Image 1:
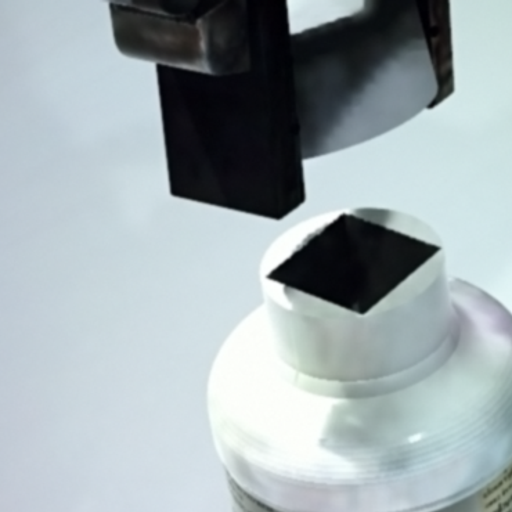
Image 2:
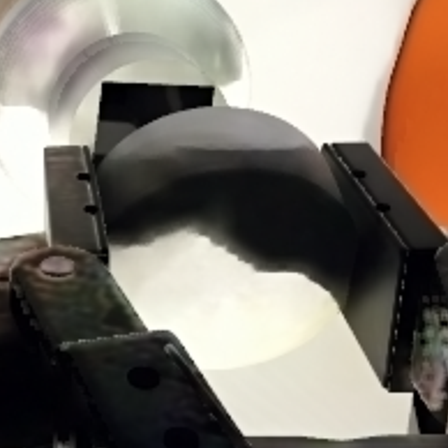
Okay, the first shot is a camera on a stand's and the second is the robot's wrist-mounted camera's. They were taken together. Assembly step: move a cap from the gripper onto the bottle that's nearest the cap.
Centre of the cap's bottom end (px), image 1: [319, 116]
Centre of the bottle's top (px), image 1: [352, 262]
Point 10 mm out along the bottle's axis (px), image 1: [344, 212]
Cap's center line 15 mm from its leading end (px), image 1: [294, 28]
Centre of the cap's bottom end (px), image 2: [207, 210]
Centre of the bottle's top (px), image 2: [151, 140]
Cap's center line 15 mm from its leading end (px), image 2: [224, 275]
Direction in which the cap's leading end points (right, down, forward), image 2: [0.01, -0.54, 0.84]
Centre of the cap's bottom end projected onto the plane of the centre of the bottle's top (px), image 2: [156, 147]
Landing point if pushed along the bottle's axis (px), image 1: [341, 263]
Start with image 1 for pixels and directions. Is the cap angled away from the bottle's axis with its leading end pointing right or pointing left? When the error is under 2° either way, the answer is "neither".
Right
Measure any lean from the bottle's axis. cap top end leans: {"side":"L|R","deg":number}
{"side":"L","deg":7}
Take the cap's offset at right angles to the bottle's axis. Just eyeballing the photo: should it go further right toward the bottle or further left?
It should go further right.
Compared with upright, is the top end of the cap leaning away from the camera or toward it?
away
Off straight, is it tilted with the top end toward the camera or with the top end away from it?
Top away
